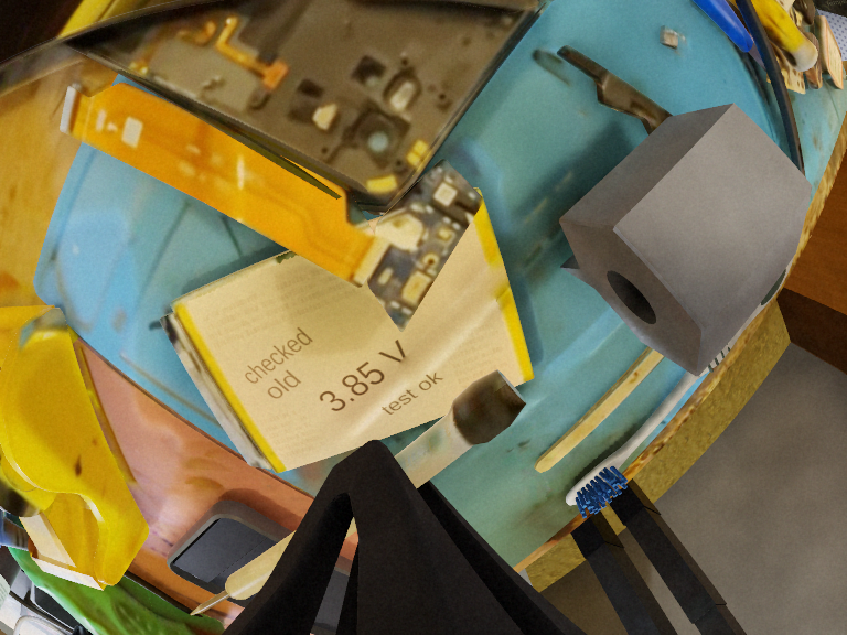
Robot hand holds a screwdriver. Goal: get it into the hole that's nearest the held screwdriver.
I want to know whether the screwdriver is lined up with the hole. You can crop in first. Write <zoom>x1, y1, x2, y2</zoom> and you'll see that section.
<zoom>390, 160, 720, 490</zoom>
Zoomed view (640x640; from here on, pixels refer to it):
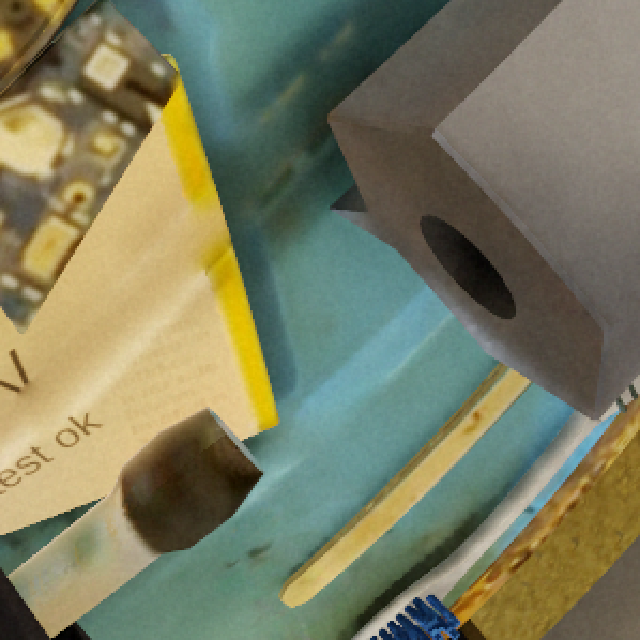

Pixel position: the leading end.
(236, 439)

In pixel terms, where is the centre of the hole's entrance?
(467, 267)

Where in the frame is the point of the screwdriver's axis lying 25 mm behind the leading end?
(54, 588)

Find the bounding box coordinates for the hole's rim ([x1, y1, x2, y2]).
[420, 215, 515, 319]

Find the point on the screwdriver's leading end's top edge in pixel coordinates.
(205, 403)

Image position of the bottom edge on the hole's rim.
(512, 319)

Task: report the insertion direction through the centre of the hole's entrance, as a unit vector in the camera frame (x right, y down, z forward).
[0.73, -0.67, -0.13]

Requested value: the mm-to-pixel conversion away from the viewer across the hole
2.5

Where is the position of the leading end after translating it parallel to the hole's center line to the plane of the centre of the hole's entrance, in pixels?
(458, 233)

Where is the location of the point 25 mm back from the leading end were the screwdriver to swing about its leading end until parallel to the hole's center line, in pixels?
(54, 587)

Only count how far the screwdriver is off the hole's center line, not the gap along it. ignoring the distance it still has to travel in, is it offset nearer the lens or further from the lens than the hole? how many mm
nearer the lens, 6.3 mm
